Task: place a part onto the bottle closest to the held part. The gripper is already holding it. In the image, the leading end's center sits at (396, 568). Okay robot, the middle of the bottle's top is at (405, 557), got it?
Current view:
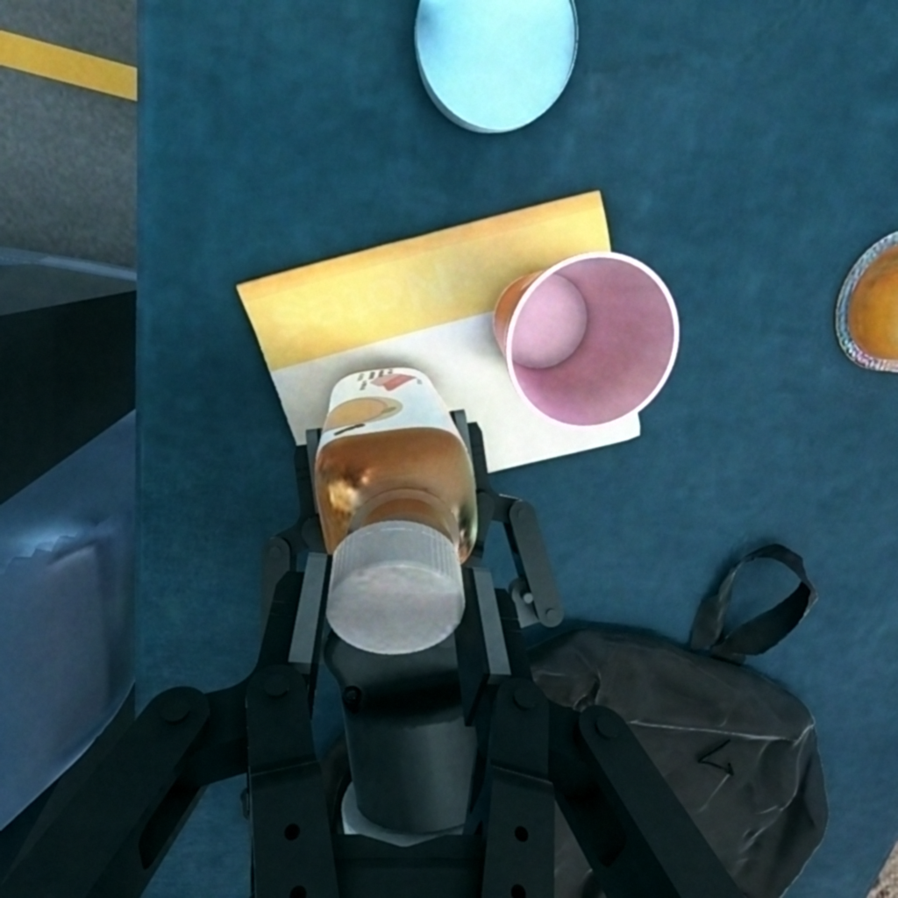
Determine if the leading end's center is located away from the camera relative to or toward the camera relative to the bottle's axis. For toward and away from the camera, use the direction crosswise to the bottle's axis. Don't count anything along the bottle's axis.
Toward
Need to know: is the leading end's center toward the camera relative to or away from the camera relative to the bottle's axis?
Toward
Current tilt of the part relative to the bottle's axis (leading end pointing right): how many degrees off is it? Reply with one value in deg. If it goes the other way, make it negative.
5
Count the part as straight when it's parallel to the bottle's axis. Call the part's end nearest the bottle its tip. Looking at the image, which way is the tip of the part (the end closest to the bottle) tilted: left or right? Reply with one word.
right
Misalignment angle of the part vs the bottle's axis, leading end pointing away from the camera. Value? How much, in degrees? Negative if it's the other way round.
-15
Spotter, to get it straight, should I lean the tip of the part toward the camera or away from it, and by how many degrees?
Away from the camera, 15°
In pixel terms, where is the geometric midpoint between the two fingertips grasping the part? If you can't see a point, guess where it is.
(396, 597)
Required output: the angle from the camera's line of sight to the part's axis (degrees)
47°
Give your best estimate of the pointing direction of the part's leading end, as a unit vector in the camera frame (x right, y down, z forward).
[-0.07, -0.57, 0.82]
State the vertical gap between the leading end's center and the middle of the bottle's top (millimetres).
10.1 mm
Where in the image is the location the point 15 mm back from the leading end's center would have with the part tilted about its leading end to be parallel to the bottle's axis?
(399, 596)
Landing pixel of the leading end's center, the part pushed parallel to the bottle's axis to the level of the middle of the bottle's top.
(394, 551)
